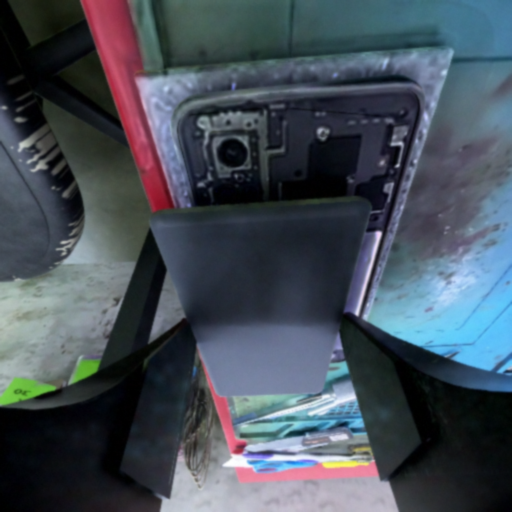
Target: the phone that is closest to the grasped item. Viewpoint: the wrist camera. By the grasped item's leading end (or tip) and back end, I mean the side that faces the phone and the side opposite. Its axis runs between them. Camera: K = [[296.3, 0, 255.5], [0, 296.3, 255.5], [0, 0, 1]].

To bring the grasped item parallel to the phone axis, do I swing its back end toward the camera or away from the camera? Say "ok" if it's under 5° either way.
ok

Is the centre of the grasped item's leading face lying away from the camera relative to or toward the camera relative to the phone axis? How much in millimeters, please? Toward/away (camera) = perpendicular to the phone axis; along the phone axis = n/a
away, 8.9 mm

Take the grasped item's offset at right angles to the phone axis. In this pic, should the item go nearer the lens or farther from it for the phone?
Nearer

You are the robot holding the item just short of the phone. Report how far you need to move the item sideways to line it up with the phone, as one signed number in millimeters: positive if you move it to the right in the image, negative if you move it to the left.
+15.9 mm

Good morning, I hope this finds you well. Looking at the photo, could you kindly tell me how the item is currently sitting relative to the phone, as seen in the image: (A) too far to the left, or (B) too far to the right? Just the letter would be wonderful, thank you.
A
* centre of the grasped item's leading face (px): (265, 331)
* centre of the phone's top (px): (295, 308)
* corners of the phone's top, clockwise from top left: (211, 244), (385, 230), (350, 350), (238, 358)
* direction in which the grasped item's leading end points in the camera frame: [-0.02, -0.71, 0.71]
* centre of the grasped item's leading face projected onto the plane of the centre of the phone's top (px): (264, 322)
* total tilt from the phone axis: 2°
